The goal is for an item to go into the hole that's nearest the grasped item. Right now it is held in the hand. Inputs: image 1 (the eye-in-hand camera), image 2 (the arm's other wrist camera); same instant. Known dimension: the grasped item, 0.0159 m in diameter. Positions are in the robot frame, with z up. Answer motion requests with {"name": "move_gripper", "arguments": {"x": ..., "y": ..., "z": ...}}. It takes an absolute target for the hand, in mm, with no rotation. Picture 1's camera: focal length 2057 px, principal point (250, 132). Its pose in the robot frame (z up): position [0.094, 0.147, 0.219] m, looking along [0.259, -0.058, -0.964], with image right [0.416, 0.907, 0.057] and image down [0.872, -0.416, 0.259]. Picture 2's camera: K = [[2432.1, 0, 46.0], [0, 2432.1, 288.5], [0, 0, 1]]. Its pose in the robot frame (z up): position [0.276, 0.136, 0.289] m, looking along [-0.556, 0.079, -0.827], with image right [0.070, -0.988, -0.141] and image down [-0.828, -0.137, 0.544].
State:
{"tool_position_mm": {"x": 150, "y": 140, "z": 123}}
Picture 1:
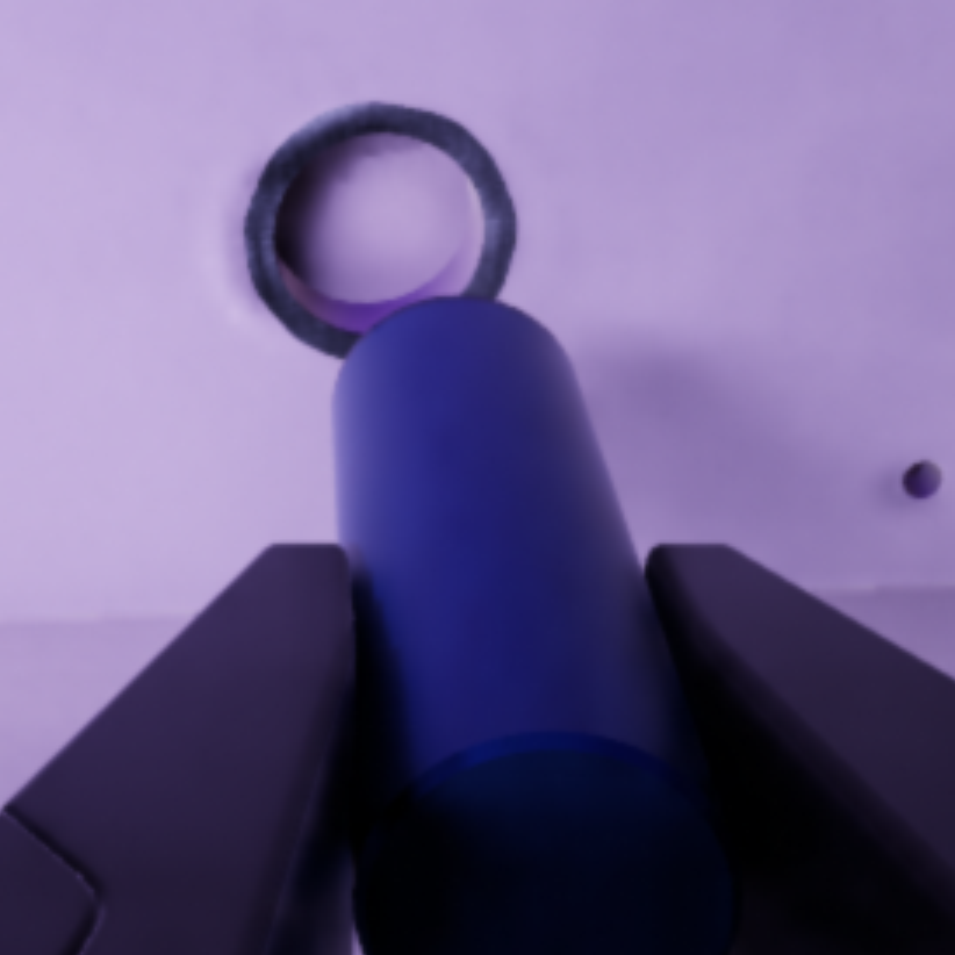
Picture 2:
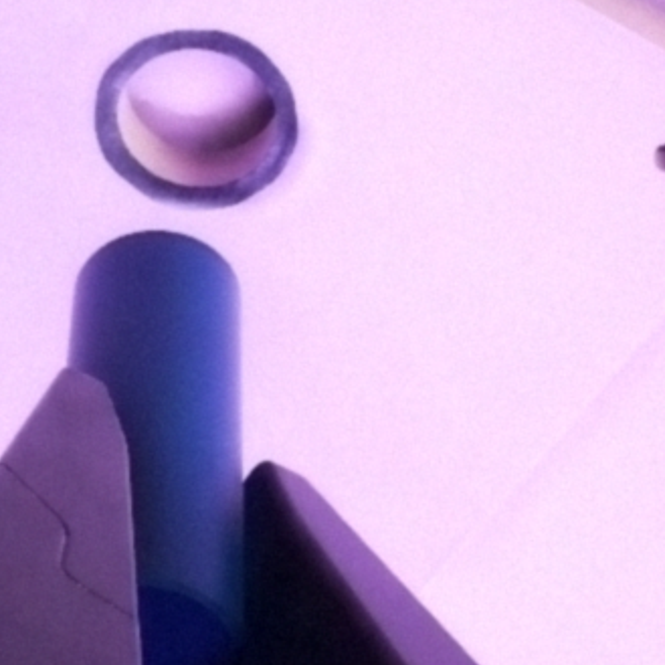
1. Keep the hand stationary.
{"name": "move_gripper", "arguments": {"x": 150, "y": 140, "z": 123}}
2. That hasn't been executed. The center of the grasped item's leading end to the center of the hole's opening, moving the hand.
{"name": "move_gripper", "arguments": {"x": 150, "y": 139, "z": 88}}
